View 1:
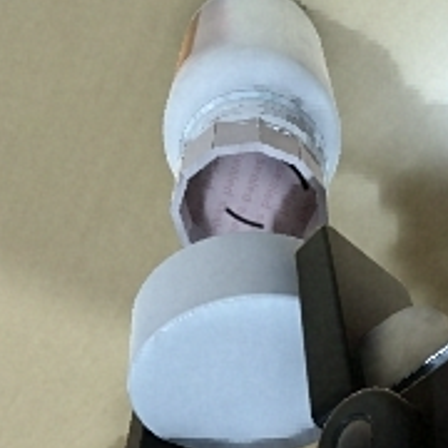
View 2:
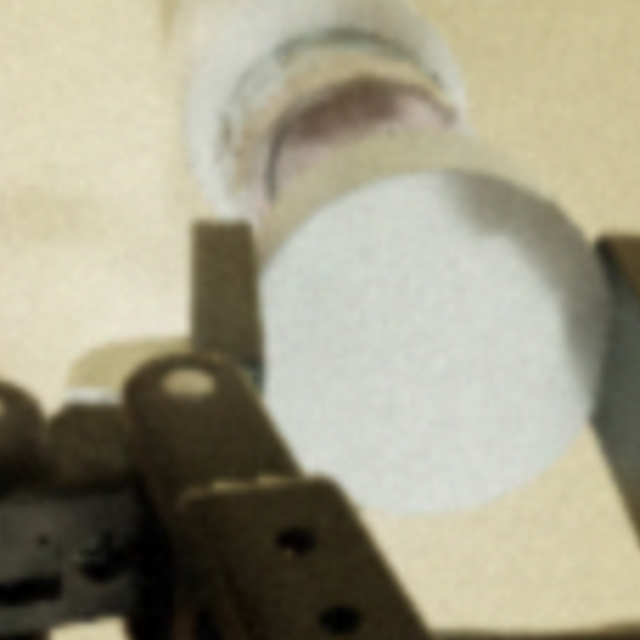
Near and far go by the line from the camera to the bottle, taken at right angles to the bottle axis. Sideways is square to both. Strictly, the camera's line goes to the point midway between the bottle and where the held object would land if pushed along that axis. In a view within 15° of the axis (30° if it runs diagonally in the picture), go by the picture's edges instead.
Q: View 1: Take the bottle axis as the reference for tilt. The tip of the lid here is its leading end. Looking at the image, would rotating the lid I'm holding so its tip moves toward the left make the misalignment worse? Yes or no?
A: Yes
